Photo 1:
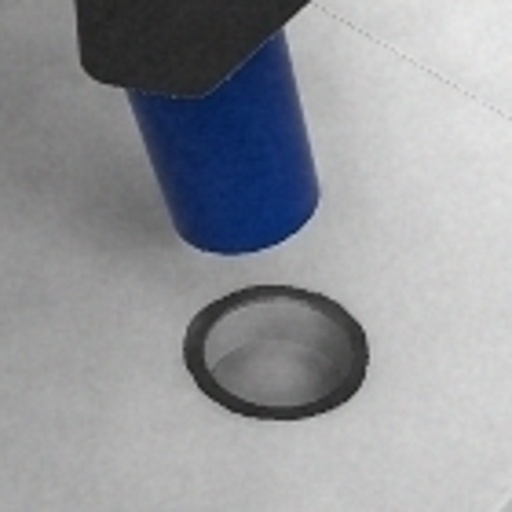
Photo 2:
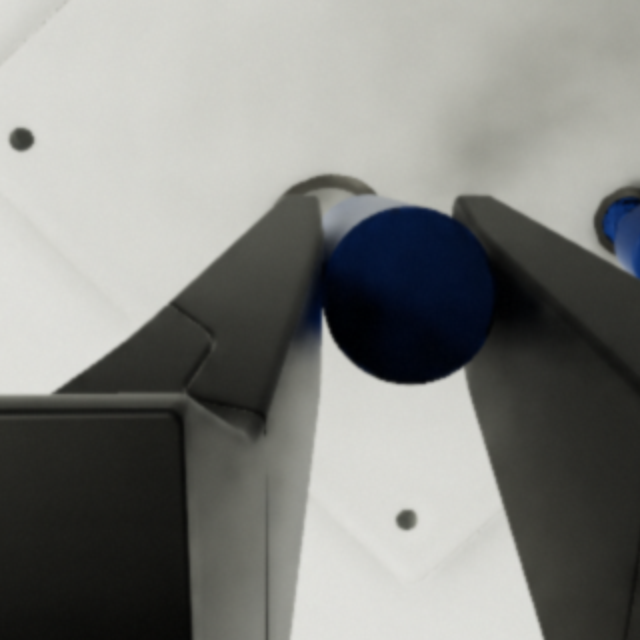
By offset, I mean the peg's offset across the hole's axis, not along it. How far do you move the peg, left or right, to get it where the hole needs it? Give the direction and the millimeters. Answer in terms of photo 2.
5.2 mm left

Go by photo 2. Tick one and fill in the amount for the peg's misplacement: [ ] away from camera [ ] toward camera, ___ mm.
Toward camera, 2.6 mm

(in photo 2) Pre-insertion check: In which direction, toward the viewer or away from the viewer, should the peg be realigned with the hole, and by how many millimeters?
Away from the viewer, 2.6 mm

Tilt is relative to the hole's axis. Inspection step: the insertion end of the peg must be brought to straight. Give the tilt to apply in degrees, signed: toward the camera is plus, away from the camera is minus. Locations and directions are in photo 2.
13°

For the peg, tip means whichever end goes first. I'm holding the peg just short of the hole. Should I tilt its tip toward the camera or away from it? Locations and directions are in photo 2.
Toward the camera.

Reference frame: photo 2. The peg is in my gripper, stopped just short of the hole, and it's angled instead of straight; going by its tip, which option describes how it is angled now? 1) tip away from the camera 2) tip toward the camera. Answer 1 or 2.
1
